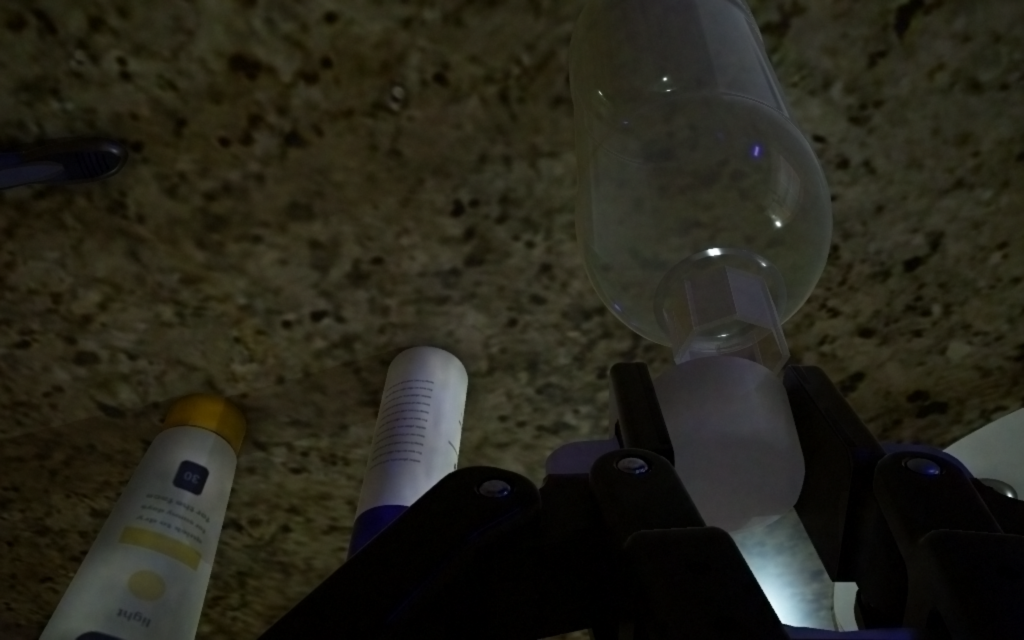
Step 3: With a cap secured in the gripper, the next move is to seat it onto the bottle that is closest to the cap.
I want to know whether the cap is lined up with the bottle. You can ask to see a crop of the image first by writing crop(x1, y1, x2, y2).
crop(600, 260, 910, 570)
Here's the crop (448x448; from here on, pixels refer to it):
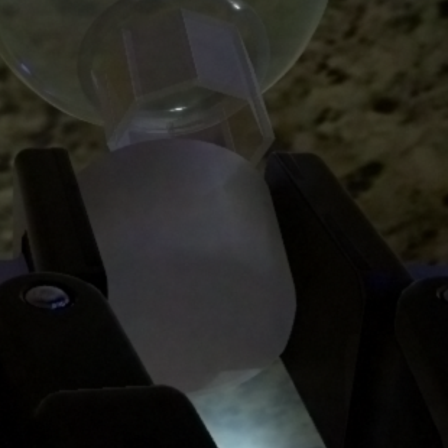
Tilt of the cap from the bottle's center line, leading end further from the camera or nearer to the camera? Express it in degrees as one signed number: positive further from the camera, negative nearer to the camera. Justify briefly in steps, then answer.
Leading end at [161, 218]
10 mm back along its center line: [172, 275]
If it were straight, that would be at [173, 276]
The difference has a component of 0.7 px nearer to the camera
At about 5.51 px/mm, that's 0.7 / 5.51 = 0.1 mm
Its rear end leans asin(0.1 / 10) = 1° that way, so its leading end points further from the camera
=> 1
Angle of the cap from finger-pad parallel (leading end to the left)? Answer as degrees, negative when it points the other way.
-1
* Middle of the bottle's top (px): [191, 141]
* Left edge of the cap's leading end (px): [55, 238]
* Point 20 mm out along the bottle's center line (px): [216, 247]
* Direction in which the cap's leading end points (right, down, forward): [0.04, -0.62, 0.78]
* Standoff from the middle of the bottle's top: 15.0 mm
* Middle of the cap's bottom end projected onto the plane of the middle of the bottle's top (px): [146, 141]
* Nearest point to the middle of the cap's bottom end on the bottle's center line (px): [209, 219]
